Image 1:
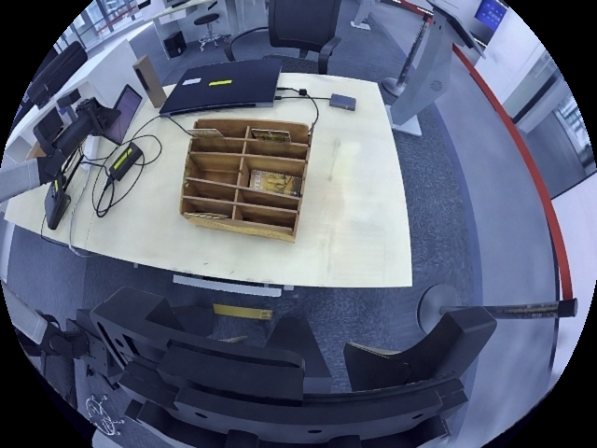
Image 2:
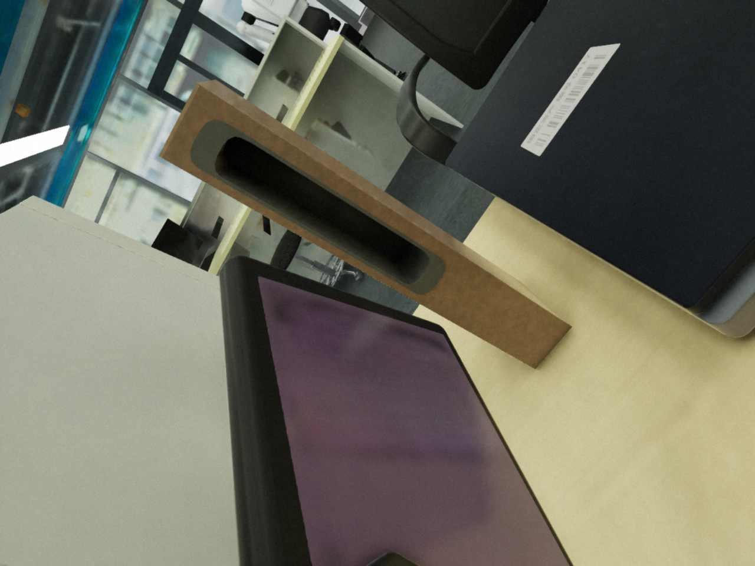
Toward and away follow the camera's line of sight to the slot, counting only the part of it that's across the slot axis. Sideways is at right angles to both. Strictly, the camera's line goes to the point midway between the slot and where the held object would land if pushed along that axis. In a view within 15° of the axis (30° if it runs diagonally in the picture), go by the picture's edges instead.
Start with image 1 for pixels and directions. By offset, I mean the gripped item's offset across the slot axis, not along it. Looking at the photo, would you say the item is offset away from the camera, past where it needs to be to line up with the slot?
Yes
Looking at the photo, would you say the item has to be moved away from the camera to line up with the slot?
No
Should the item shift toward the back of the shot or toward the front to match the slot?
Toward the front
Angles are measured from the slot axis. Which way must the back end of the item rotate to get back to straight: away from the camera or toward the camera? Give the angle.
Toward the camera, 16°
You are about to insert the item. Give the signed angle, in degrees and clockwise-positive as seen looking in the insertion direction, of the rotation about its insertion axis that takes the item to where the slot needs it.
+2°
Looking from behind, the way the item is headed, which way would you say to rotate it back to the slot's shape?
Clockwise.
